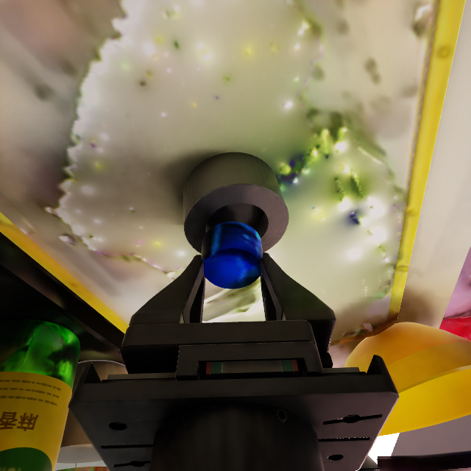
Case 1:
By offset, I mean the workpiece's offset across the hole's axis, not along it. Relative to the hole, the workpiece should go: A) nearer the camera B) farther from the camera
A

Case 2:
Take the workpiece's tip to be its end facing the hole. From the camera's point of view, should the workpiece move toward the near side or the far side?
Toward the near side.

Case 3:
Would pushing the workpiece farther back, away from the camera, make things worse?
Yes

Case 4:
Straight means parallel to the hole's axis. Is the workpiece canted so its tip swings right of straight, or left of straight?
Right

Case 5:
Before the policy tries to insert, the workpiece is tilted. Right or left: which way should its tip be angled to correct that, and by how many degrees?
Left, 5 degrees

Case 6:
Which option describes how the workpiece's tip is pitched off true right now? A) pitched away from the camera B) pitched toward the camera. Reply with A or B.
A

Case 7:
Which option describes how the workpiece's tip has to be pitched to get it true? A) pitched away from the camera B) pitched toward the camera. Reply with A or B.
B

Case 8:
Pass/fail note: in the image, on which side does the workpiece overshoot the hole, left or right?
Left

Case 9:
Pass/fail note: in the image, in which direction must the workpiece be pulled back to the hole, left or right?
Right

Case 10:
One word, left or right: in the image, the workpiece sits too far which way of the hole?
left
